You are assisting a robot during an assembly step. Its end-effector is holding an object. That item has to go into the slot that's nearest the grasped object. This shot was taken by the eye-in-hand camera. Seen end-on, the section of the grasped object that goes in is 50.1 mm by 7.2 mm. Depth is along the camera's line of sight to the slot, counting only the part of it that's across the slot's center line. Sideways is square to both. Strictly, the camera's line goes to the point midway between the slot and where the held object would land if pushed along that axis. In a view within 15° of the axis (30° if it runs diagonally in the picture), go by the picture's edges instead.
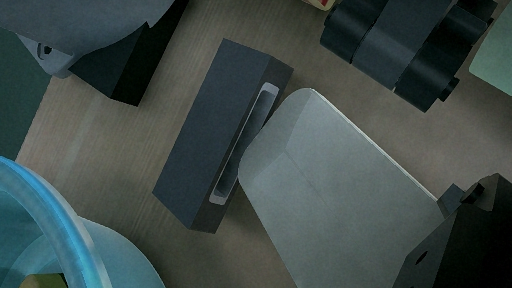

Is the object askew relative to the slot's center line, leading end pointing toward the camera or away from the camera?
Away

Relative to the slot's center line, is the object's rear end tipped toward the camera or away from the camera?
Toward

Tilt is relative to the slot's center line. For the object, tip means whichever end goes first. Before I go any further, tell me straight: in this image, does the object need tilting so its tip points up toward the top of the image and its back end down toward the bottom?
No

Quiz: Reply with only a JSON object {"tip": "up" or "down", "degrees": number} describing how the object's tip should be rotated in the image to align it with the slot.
{"tip": "down", "degrees": 13.5}

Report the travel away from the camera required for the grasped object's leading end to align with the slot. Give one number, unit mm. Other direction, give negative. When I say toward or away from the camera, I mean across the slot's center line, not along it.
-0.9

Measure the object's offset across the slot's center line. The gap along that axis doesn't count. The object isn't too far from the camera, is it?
Yes, it is.

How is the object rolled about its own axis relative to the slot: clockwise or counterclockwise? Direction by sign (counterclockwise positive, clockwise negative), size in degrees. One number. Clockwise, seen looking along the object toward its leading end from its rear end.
-5.5

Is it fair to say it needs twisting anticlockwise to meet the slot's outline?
Yes

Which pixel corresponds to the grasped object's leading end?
(269, 127)

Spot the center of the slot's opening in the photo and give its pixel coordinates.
(243, 144)

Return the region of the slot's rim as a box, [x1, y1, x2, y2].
[211, 88, 275, 198]

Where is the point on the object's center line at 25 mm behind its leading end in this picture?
(292, 156)

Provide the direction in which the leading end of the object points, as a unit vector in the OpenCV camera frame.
[-0.33, -0.48, 0.81]

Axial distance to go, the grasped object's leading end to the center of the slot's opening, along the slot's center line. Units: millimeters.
7.6 mm

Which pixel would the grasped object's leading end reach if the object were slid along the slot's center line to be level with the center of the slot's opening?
(259, 121)
